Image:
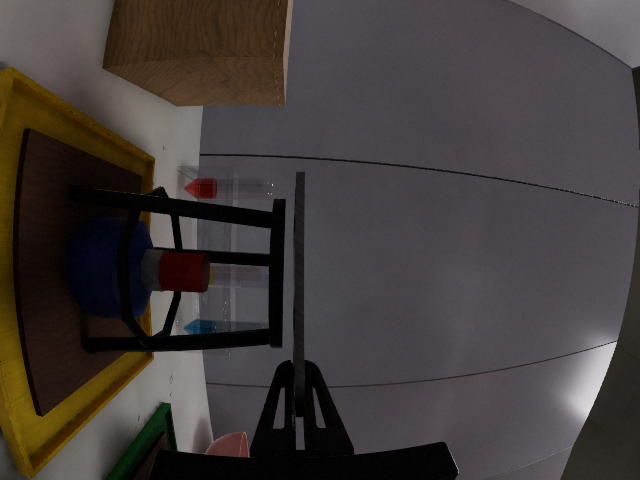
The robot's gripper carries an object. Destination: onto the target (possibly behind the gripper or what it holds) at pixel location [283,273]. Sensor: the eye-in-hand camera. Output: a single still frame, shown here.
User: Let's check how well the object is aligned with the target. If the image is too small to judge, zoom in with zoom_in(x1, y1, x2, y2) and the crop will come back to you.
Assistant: zoom_in(170, 100, 550, 480)
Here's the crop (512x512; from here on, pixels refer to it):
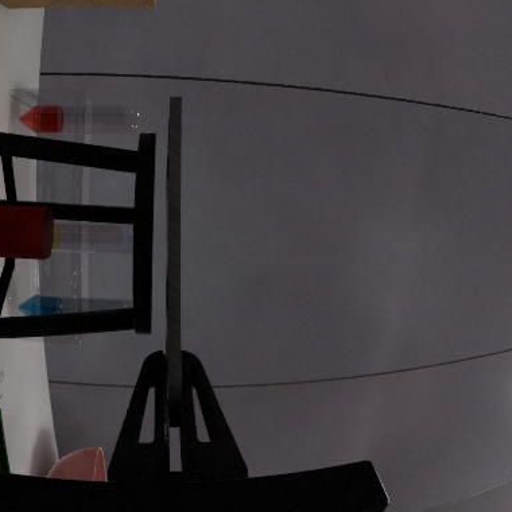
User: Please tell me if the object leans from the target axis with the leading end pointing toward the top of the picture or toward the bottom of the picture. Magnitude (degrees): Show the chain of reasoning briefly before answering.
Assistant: Leading end at [166, 264]
10 mm back along its center line: [186, 265]
If it were straight, that would be at [186, 265]
The difference has a component of 0.3 px toward the top of the picture
At about 1.97 px/mm, that's 0.3 / 1.97 = 0.2 mm
Its rear end leans asin(0.2 / 10) = 1° that way, so its leading end points toward the bottom of the picture
=> down, 1°
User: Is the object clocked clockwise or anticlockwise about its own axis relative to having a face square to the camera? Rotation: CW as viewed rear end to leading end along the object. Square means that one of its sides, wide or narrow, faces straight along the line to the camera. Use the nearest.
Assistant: clockwise
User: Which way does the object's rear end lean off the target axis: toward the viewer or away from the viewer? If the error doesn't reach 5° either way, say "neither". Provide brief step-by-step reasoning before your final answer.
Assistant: If it were straight, the object would be seen about 92° from end-on
It's seen about 91° from end-on
Its rear end leans 92 - 91 = 1° toward the viewer, so its leading end points away from the viewer
=> neither
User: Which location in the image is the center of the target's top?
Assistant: [152, 233]
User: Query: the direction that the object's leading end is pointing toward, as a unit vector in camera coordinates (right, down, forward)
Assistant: [-1.00, -0.01, -0.09]
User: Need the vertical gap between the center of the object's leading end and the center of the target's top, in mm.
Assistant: 7.1 mm
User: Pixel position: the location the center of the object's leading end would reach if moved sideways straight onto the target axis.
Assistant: [168, 233]
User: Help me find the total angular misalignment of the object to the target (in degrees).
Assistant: 1°
